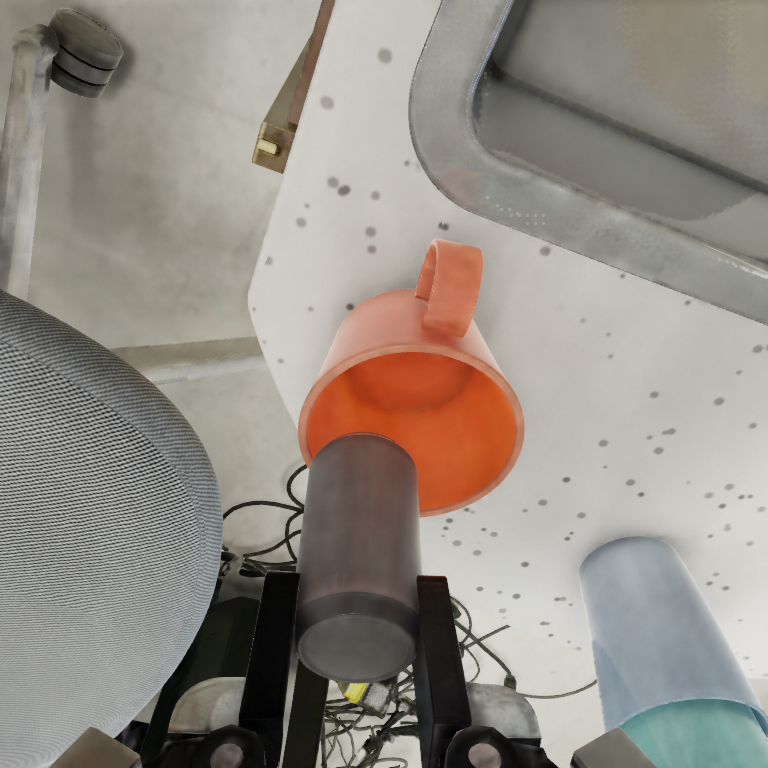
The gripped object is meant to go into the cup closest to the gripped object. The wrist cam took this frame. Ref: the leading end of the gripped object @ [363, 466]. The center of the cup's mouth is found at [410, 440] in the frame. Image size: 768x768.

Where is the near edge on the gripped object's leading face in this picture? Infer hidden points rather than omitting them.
[362, 429]

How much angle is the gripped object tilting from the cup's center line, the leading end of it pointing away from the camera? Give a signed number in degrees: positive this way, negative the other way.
0

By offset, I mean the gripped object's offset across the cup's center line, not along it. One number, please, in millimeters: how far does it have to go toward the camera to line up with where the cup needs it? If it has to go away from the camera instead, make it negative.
+7.5 mm

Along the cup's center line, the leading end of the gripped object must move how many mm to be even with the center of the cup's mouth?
1.8 mm

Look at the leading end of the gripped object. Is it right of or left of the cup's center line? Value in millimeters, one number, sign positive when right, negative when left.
-12.2

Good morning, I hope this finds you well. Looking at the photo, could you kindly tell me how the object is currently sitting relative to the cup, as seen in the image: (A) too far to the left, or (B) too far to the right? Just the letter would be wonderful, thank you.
A

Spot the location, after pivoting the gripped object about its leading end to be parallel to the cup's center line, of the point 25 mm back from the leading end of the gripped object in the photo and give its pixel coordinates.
[360, 539]

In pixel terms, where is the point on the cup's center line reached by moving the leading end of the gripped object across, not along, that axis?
[411, 444]

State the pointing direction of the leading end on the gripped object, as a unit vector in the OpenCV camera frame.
[0.00, -0.58, 0.81]

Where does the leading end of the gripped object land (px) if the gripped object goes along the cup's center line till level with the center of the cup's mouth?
[363, 461]
